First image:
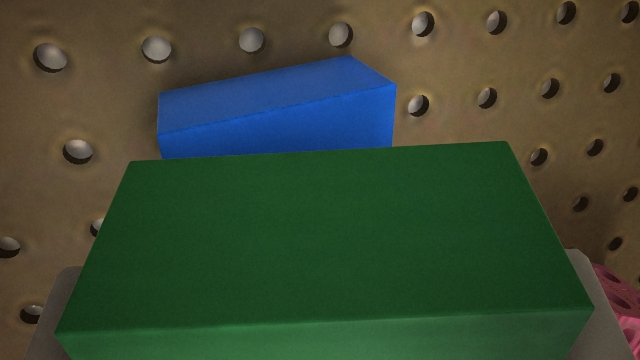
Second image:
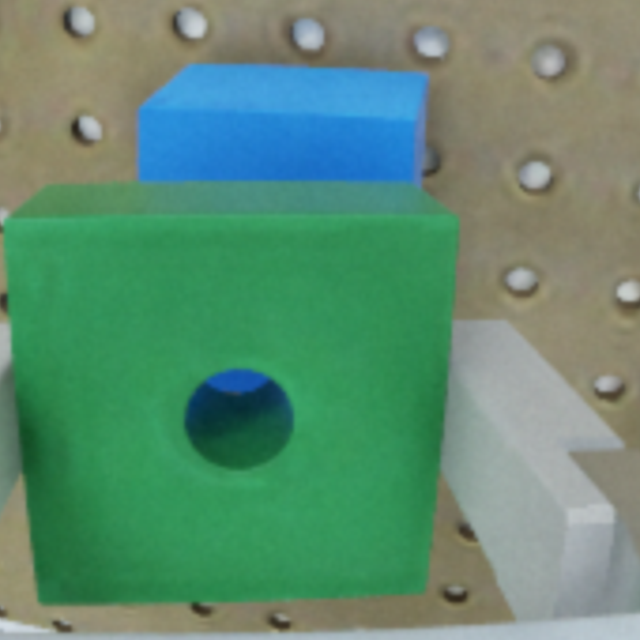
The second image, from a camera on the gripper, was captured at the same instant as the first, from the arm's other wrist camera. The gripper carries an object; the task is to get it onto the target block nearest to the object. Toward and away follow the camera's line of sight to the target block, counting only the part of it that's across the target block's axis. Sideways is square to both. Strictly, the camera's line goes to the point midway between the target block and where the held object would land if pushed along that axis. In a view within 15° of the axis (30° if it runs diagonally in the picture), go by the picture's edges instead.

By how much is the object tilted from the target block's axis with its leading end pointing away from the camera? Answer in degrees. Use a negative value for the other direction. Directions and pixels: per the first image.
-9
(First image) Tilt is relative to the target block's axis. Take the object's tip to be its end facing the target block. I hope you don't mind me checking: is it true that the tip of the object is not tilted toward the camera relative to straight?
No
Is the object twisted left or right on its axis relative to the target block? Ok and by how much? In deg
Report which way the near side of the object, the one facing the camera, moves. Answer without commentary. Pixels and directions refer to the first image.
0 degrees
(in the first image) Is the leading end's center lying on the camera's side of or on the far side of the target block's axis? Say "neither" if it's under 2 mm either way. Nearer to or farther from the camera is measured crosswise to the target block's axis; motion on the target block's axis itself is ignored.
Camera's side
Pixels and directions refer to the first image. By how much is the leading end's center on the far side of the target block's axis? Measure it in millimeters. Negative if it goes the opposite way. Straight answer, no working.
-4.5
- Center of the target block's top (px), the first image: (293, 221)
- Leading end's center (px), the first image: (320, 266)
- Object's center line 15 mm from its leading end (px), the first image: (322, 333)
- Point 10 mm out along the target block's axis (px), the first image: (303, 243)
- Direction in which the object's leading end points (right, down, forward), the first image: [-0.02, -0.66, 0.75]
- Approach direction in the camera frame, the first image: [-0.28, -0.44, 0.86]
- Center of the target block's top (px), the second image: (263, 265)
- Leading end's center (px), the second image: (230, 356)
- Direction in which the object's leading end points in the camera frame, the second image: [-0.04, -0.34, 0.94]
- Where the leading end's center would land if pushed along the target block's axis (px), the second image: (263, 287)
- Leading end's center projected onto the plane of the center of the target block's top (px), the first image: (292, 205)
